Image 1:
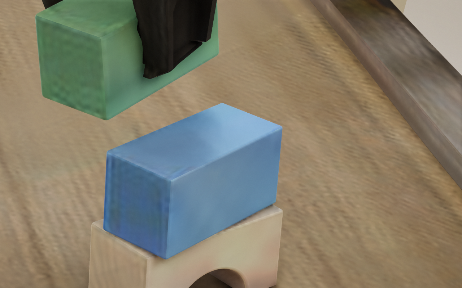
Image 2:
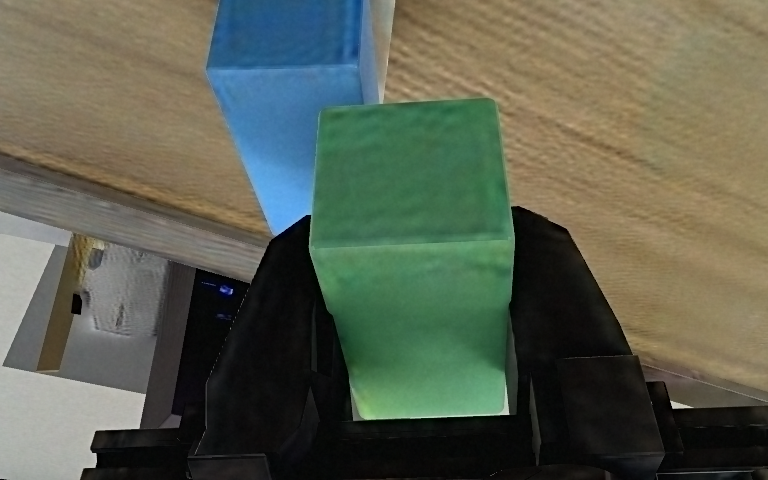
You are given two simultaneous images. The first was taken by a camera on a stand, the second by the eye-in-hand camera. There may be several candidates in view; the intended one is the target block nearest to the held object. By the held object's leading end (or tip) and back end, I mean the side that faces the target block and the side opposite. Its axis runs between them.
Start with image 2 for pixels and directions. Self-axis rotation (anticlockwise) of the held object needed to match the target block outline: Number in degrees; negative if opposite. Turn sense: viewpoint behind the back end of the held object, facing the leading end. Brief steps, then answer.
Across its leading end, its midline runs from x=342, y=215 to x=494, y=206
Matched to the target block, that would run from x=342, y=214 to x=494, y=206
So it's rolled about 1° anticlockwise
Answer: -1

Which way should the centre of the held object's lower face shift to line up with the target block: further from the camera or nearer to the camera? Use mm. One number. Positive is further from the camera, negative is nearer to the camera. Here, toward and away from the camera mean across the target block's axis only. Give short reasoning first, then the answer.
Image 2: leading end at x=417, y=210, target block at x=307, y=164
Image 1: leading end at x=132, y=76, target block at x=196, y=138
Let g be the gap along the axis, d the offset away from image 2's camera, and s the offset to the right in image 2
s ≈ 22.7 mm
In image 2 it looks 6.4 mm out along the axis: 0.81 g + 0.58 d - 0.05 s = 6.4
In image 1 it looks -22.4 mm across the axis (right is positive): 0.72 d - 0.69 s = -22.4
Solving: g = 16.0 mm, d = -9.4 mm
Answer: 9.4

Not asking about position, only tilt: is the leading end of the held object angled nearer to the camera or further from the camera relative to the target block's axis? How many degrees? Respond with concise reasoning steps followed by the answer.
Leading end at x=417, y=210
20 mm back along its center line: x=420, y=298
If it were straight, that would be at x=417, y=304
The difference has a component of 5.9 px nearer to the camera
At about 2.54 px/mm, that's 5.9 / 2.54 = 2.3 mm
Its back end leans asin(2.3 / 20) = 7° that way, so its leading end points further from the camera
Answer: Further, 7°

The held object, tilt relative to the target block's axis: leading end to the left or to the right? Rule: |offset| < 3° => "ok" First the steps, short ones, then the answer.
Leading end at x=417, y=210
20 mm back along its center line: x=420, y=298
If it were straight, that would be at x=417, y=304
The difference has a component of 2.4 px to the right
At about 5.63 px/mm, that's 2.4 / 5.63 = 0.4 mm
Its back end leans asin(0.4 / 20) = 1° that way, so its leading end points to the left
Answer: ok
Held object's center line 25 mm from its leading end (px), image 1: x=127, y=7
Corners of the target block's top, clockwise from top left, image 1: x=103, y=151, x=219, y=100, x=285, y=126, x=171, y=180
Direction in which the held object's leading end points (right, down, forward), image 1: [0.03, 0.87, 0.48]
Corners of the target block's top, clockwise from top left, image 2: x=202, y=70, x=357, y=64, x=385, y=235, x=271, y=237
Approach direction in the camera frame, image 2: [0.03, -0.86, 0.51]
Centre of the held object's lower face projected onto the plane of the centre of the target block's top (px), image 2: x=418, y=144
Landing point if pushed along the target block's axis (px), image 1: x=129, y=120

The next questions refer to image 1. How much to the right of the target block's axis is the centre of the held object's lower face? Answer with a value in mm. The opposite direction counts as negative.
-22.2

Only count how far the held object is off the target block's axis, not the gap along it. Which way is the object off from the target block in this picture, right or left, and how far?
Left, 22.2 mm
